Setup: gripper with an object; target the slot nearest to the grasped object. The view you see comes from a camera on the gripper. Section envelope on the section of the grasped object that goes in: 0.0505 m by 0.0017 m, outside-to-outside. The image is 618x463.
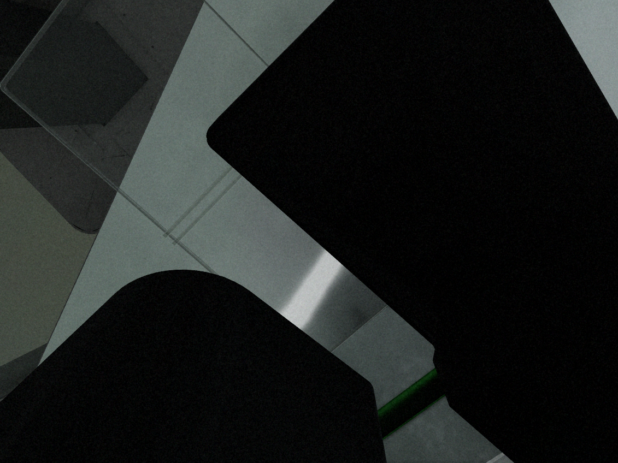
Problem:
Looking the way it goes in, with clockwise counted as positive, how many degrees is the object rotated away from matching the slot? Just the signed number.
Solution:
-2

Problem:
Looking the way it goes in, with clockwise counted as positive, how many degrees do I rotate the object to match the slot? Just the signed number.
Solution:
+2

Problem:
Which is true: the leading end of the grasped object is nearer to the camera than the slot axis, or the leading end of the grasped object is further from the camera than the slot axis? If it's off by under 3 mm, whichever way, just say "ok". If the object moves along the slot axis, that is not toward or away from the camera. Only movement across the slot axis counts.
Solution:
nearer

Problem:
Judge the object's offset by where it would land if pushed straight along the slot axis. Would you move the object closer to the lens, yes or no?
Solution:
No

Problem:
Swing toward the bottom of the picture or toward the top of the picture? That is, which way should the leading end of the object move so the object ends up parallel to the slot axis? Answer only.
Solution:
up

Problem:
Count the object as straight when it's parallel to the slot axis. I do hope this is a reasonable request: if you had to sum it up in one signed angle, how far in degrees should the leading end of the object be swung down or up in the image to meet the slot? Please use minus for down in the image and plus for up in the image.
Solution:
+11°

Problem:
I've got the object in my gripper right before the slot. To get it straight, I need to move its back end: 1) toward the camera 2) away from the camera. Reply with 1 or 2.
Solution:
1

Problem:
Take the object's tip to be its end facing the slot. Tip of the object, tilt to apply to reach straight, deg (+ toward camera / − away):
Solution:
-15°

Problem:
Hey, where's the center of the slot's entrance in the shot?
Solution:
(368, 432)

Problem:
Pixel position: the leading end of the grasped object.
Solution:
(380, 310)

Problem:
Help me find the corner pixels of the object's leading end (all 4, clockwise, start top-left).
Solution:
(317, 361), (448, 252), (449, 254), (317, 365)

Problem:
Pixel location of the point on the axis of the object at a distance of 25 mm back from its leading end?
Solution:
(316, 250)

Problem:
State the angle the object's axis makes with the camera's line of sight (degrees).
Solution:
66 degrees

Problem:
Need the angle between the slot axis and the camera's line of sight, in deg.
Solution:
44 degrees

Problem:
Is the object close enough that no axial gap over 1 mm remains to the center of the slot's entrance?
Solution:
no

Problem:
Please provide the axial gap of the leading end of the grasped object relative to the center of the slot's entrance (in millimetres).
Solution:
22.5 mm

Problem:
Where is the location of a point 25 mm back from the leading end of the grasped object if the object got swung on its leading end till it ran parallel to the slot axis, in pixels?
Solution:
(316, 266)

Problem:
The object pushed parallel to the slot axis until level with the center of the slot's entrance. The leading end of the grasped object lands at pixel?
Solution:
(427, 343)
